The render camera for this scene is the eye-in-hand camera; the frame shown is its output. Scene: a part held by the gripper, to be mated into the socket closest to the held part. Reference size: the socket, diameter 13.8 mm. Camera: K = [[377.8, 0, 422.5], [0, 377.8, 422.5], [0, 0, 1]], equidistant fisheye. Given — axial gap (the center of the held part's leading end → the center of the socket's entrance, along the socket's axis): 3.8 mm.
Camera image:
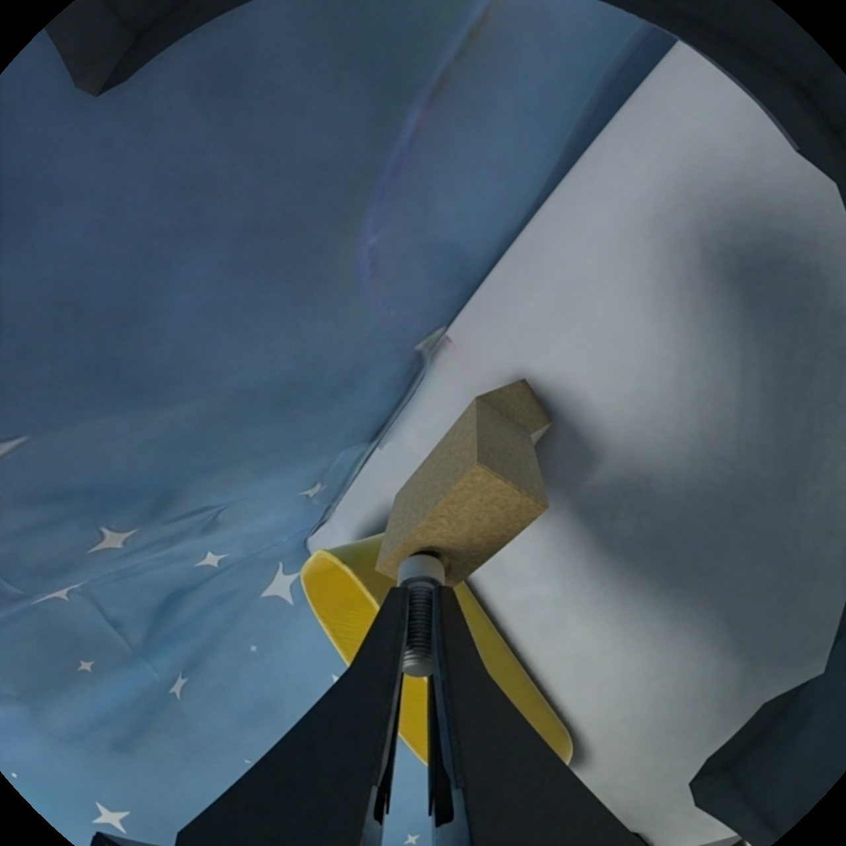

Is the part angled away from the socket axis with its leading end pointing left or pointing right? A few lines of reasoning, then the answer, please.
Leading end at x=421, y=568
30 mm back along its center line: x=418, y=661
If it were straight, that would be at x=406, y=660
The difference has a component of 11.8 px right
At about 4.3 px/mm, that's 11.8 / 4.3 = 2.7 mm
Its tail end leans asin(2.7 / 30) = 5° that way, so its leading end points left
Final answer: Left
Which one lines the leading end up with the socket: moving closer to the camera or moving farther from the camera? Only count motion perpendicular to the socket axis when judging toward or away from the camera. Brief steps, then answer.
Leading end at x=421, y=568, socket at x=428, y=565
Gap along the axis ≈ 3.8 mm
Pushed straight in, it lands at x=423, y=559
Its miss has a component of 6.0 px closer to the camera
Scale that way ≈ 2.19 px/mm
Offset = 6.0 / 2.19 = 2.7 mm
Final answer: Farther
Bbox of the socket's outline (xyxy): [405, 550, 452, 580]
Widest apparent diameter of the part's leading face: 45 px
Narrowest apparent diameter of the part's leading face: 29 px
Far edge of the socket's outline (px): x=426, y=580
